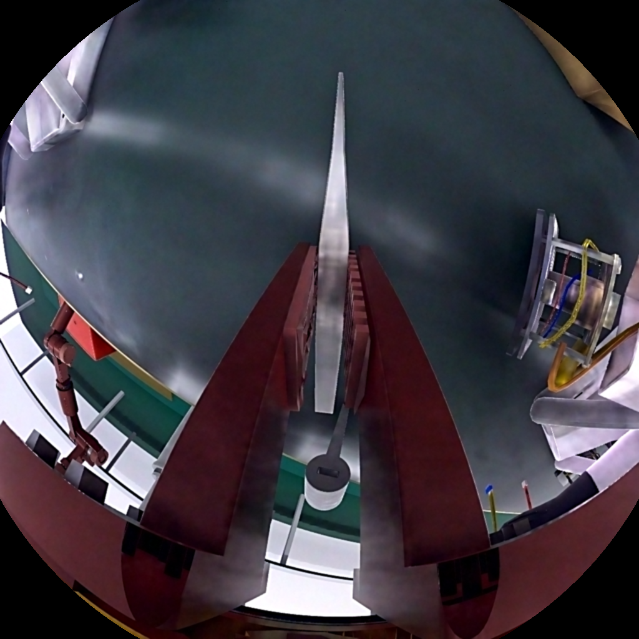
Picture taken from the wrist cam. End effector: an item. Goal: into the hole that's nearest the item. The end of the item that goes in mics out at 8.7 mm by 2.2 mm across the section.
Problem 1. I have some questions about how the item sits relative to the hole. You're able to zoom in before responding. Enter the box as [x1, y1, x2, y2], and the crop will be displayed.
[250, 350, 410, 510]
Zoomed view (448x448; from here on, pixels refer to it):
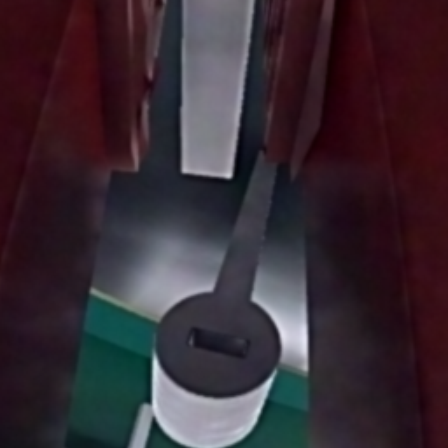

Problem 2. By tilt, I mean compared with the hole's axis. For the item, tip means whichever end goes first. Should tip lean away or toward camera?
toward

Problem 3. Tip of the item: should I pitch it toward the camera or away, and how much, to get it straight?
Toward, 4°

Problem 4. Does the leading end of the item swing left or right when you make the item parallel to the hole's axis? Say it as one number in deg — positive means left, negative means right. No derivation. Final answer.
1

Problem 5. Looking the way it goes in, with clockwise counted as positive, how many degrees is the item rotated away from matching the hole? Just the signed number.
-8

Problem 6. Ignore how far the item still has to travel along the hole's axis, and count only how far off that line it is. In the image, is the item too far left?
Yes

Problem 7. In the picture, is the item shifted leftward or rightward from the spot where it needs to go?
It's shifted leftward.

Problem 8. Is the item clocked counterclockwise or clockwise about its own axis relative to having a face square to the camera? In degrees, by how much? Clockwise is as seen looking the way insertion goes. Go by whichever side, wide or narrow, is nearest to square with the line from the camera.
3 degrees clockwise

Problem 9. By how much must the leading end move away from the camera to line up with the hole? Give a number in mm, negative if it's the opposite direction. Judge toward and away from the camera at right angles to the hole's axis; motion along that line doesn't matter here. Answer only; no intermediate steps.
-14.7

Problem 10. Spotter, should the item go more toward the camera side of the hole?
Yes
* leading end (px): [207, 170]
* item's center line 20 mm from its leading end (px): [213, 91]
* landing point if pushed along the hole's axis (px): [195, 275]
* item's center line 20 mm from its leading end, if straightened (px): [216, 84]
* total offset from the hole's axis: 16.0 mm
